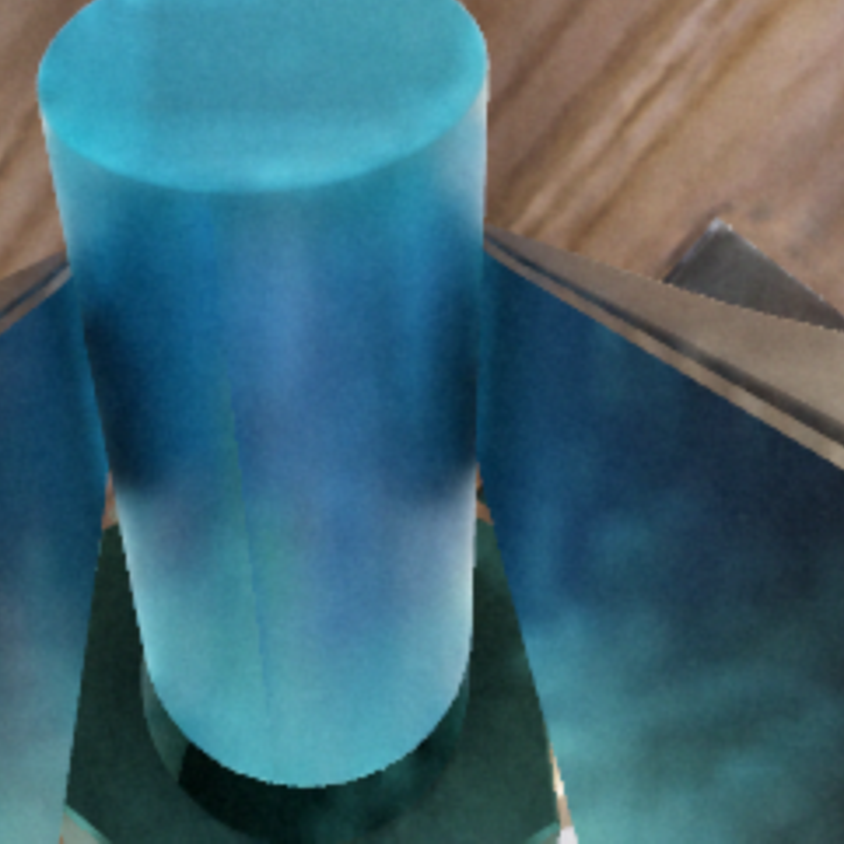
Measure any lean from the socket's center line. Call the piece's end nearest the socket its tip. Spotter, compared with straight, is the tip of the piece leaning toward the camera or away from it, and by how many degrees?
Toward the camera, 4°

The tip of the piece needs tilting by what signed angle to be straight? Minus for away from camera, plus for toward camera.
-4°

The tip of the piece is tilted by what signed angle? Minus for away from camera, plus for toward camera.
+4°

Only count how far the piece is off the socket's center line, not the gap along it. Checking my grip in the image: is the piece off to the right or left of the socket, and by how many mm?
Right, 0.6 mm
